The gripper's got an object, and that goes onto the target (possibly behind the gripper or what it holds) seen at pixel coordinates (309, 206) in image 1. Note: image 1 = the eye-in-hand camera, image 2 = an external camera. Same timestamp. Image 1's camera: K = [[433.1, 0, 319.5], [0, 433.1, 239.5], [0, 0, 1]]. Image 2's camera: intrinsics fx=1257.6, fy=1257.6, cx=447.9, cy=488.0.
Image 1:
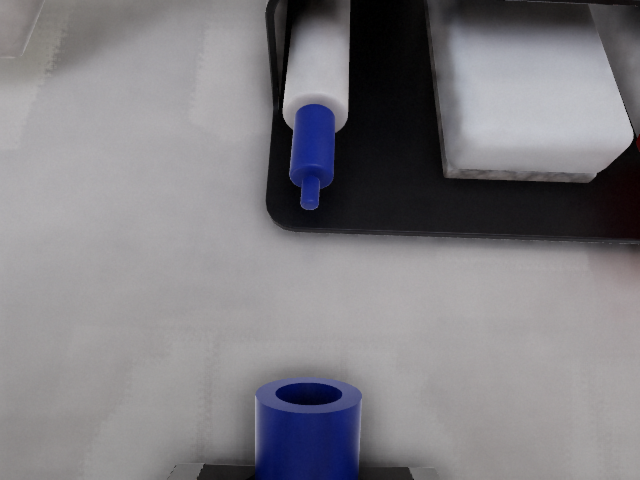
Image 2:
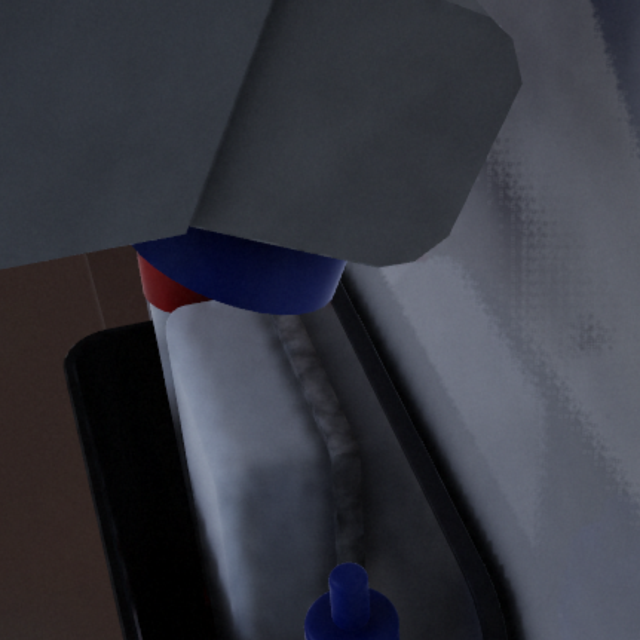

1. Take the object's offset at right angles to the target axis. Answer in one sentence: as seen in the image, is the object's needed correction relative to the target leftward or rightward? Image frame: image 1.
Its needed correction is leftward.
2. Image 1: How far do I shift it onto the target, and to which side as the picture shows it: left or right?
1.5 mm to the left
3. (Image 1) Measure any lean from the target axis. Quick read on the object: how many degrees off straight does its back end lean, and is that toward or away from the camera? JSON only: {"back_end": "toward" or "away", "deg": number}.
{"back_end": "away", "deg": 24.6}
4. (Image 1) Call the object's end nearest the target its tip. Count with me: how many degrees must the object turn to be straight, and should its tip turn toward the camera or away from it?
24.6 degrees, away from the camera.
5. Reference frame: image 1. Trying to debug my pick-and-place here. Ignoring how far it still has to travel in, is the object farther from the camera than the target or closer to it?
Closer
